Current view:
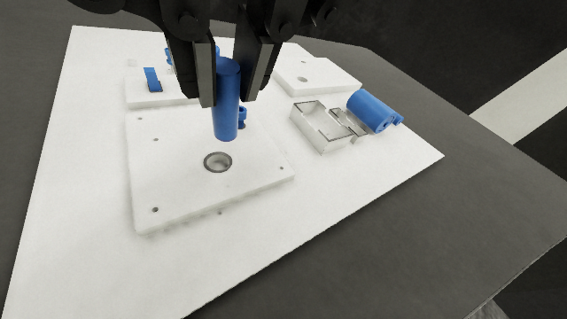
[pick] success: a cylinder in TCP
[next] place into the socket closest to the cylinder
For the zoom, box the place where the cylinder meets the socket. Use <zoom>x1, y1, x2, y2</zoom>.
<zoom>140, 0, 310, 170</zoom>
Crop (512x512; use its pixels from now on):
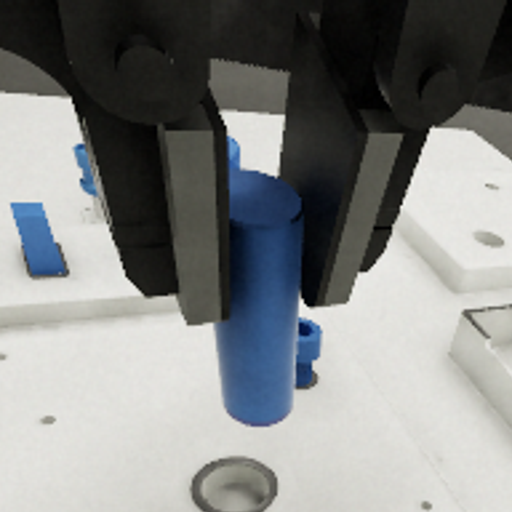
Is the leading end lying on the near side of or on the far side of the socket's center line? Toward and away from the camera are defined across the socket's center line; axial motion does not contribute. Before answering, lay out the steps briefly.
Leading end at (258,401), socket at (235,487)
Gap along the axis ≈ 25.5 mm
Pushed straight in, it lands at (259,472)
Its miss has a component of 13.9 px to the far side
Scale that way ≈ 2.86 px/mm
Offset = 13.9 / 2.86 = 4.9 mm
=> far side
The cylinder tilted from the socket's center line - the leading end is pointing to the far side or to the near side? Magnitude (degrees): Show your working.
If it were straight, the cylinder would be seen about 48° from end-on
It's seen about 40° from end-on
Its back end leans 48 - 40 = 8° to the near side, so its leading end points to the far side
=> 8° to the far side
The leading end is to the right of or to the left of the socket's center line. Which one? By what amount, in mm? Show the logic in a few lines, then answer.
Leading end at (258,401), socket at (235,487)
Gap along the axis ≈ 25.5 mm
Pushed straight in, it lands at (259,472)
Its miss has a component of 24.9 px right
Scale that way ≈ 3.96 px/mm
Offset = 24.9 / 3.96 = 6.3 mm
=> 6.3 mm right
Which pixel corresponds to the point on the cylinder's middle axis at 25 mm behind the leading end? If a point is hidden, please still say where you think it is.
(257,319)
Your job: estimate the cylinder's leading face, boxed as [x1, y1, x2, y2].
[222, 376, 293, 428]
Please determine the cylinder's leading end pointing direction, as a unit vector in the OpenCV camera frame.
[-0.26, 0.53, 0.81]
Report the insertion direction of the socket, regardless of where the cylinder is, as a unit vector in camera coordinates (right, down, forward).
[-0.22, 0.64, 0.73]
